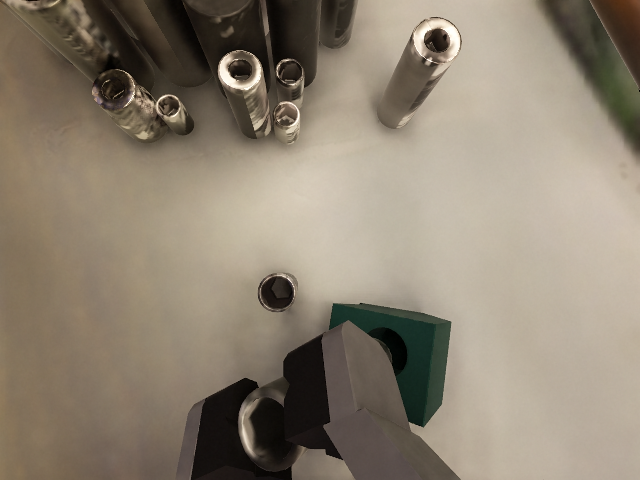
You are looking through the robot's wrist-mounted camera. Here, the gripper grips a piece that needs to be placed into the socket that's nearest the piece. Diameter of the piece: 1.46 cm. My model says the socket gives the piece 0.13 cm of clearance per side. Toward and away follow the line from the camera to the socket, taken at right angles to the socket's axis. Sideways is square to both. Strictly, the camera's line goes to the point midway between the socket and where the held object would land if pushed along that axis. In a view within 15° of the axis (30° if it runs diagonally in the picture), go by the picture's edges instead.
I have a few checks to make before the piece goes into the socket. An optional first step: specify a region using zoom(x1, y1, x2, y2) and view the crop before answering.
zoom(320, 300, 430, 410)
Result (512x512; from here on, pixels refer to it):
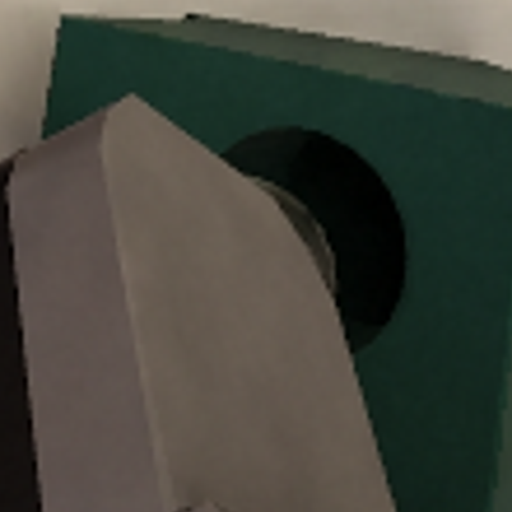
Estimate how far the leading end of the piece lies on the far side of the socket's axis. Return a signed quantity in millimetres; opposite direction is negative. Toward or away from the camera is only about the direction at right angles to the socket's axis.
4.0
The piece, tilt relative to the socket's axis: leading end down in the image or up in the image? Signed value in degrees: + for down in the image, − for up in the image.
-5
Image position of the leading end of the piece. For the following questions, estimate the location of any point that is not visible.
(245, 272)
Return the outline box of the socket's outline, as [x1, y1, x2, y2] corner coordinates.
[188, 126, 407, 367]
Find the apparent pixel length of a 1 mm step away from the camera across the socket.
12.5
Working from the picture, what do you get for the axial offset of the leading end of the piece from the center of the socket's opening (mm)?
1.0 mm
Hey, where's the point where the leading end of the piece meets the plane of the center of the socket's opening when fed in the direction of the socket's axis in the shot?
(250, 270)
